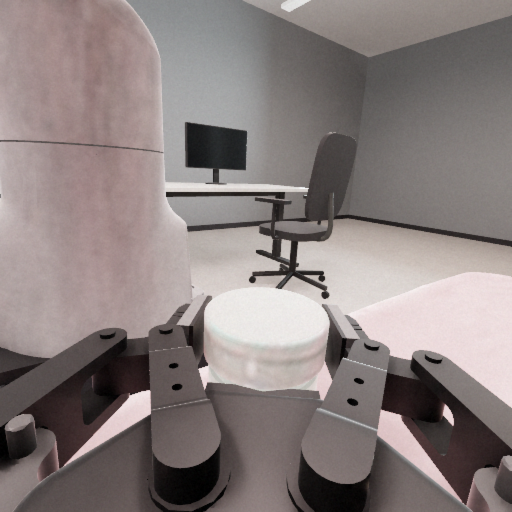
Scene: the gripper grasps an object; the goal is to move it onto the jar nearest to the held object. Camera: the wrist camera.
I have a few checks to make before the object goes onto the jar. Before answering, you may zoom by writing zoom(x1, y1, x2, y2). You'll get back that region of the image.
zoom(150, 230, 370, 450)
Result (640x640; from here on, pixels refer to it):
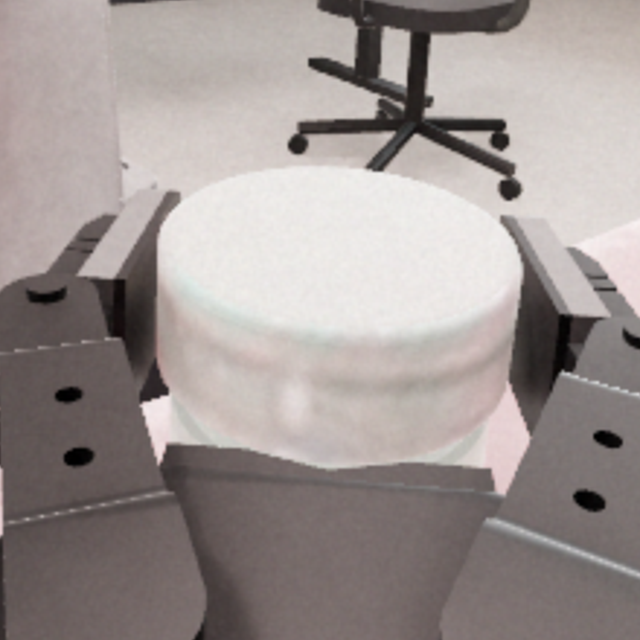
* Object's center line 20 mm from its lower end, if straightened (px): (338, 230)
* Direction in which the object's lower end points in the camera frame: [-0.06, 0.96, 0.28]
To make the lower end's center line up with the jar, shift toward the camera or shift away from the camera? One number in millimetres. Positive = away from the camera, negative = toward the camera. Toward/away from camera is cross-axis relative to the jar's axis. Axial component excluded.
-0.8
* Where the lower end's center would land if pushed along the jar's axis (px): (329, 374)
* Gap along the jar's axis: 5.5 mm
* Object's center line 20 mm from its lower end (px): (340, 231)
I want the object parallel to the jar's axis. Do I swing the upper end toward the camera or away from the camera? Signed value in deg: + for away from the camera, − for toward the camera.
1
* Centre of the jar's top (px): (330, 377)
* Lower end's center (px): (331, 344)
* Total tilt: 1 deg
